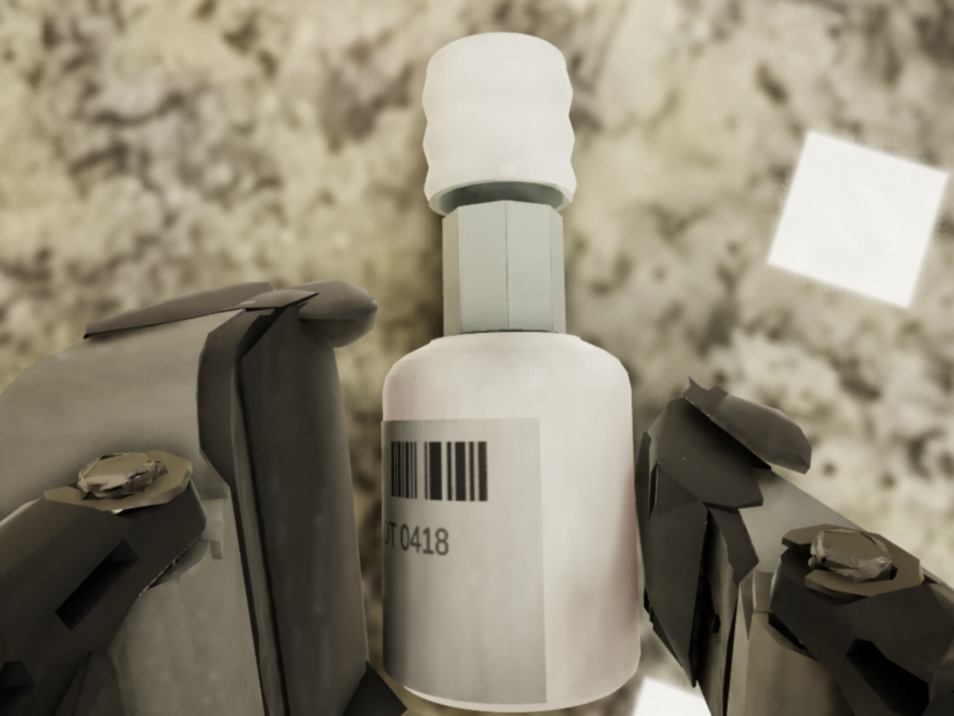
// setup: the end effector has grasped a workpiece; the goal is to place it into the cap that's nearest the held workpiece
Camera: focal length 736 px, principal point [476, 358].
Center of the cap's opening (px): [500, 202]
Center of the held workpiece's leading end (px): [502, 218]
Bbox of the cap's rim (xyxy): [437, 181, 565, 219]
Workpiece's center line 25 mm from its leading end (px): [506, 403]
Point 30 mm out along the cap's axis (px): [507, 420]
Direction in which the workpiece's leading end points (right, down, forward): [-0.02, -1.00, 0.09]
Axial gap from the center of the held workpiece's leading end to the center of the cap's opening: 3 mm
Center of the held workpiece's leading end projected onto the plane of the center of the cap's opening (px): [501, 198]

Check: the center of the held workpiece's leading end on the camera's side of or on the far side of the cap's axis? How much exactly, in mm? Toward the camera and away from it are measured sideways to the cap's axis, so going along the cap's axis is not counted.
2 mm to the camera's side

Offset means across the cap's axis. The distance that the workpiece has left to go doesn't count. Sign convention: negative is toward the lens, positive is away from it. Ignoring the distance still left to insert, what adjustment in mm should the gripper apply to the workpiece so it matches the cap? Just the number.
2

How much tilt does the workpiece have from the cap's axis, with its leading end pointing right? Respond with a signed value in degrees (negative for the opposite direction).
1

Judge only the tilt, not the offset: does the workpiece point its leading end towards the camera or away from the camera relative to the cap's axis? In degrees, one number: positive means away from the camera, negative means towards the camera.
0
